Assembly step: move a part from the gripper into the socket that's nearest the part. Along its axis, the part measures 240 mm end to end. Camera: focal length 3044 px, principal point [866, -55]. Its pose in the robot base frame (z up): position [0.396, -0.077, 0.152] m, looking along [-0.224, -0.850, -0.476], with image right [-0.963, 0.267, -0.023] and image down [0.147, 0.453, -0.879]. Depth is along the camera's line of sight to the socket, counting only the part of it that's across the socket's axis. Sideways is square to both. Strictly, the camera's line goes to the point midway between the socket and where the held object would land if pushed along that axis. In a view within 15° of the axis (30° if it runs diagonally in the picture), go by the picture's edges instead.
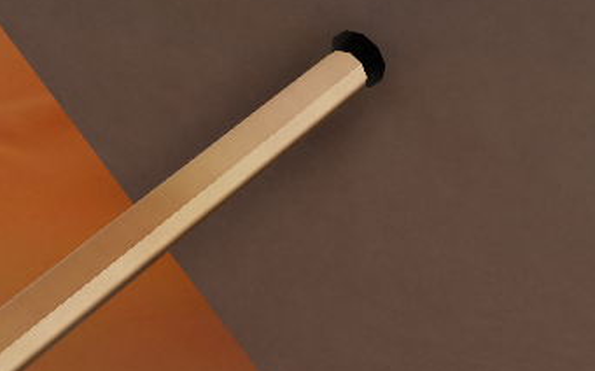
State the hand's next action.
Tilt the part's rear end 3.0° away from the viewer, pivoting on its leading end. Then push it straight in.
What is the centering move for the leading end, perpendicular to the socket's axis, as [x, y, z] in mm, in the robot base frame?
[-0.1, 0.1, 0.4]
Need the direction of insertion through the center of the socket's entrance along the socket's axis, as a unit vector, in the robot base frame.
[-0.64, -0.77, 0.00]
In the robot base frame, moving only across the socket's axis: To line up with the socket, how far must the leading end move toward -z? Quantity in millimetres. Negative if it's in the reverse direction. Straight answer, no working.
0
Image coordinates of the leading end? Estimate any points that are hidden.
[345, 73]
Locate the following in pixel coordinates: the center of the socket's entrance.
[357, 59]
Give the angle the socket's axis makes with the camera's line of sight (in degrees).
45.5
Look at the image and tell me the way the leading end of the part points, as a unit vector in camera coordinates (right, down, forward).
[0.40, -0.40, 0.83]
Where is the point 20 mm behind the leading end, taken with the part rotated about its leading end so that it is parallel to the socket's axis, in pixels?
[198, 200]
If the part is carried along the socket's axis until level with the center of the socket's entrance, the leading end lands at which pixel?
[357, 62]
